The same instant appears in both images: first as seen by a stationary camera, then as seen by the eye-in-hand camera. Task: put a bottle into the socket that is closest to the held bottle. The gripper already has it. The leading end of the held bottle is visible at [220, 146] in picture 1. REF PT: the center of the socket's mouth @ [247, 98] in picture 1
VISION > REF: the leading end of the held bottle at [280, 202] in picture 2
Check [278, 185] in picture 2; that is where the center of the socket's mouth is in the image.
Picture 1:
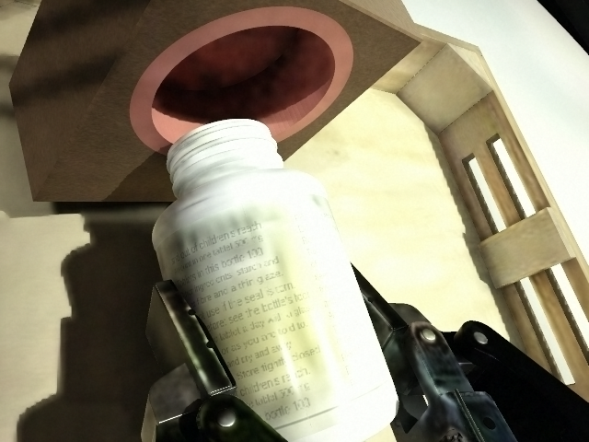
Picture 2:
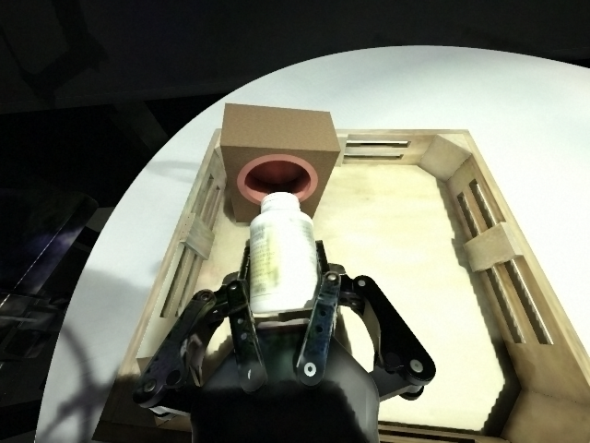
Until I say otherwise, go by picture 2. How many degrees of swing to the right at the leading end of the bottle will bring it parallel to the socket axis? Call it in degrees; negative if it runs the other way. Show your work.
Leading end at [280, 202]
50 mm back along its center line: [283, 253]
If it were straight, that would be at [283, 251]
The difference has a component of 0.1 px to the right
At about 1.2 px/mm, that's 0.1 / 1.2 = 0.1 mm
Its back end leans asin(0.1 / 50) = 0° that way
Answer: 0

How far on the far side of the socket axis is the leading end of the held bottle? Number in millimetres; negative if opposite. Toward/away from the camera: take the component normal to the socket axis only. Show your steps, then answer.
Picture 2: leading end at [280, 202], socket at [278, 185]
Picture 1: leading end at [220, 146], socket at [247, 98]
Let g be the gap along the axis, d the offset away from picture 2's camera, and s the offset to the right in picture 2
s ≈ 0.7 mm
In picture 2 it looks 15.8 mm out along the axis: 0.77 g + 0.64 d = 15.8
In picture 1 it looks -14.2 mm across the axis (right is positive): -0.68 d + 0.73 s = -14.2
Solving: g = 2.5 mm, d = 21.6 mm
Answer: 21.6

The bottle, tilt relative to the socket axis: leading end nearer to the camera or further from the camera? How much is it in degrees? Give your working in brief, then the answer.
If it were straight, the bottle would be seen about 55° from end-on
It's seen about 59° from end-on
Its back end leans 59 - 55 = 4° further from the camera, so its leading end points nearer to the camera
Answer: nearer, 4°
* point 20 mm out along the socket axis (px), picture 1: [269, 155]
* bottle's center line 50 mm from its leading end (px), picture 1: [264, 290]
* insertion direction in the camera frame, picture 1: [-0.35, -0.89, 0.30]
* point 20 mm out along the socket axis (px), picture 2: [279, 204]
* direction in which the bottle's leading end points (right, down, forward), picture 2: [-0.09, -0.90, 0.43]
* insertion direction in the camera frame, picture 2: [-0.09, -0.86, 0.50]
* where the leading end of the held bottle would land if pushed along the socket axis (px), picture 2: [279, 200]
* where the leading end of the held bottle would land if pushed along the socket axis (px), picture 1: [217, 140]
